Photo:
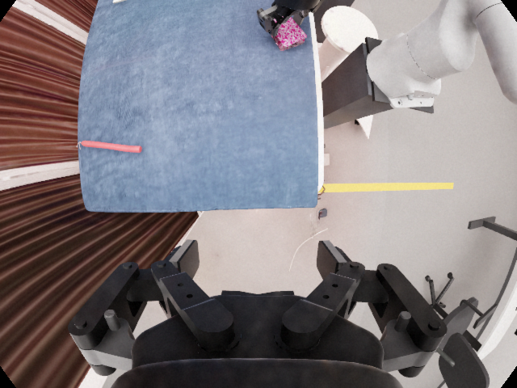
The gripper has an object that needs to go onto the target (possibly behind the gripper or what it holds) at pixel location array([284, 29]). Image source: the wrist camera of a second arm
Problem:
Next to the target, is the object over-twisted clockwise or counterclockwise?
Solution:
counterclockwise

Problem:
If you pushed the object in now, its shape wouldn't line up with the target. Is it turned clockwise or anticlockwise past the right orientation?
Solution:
It's turned anticlockwise past it.
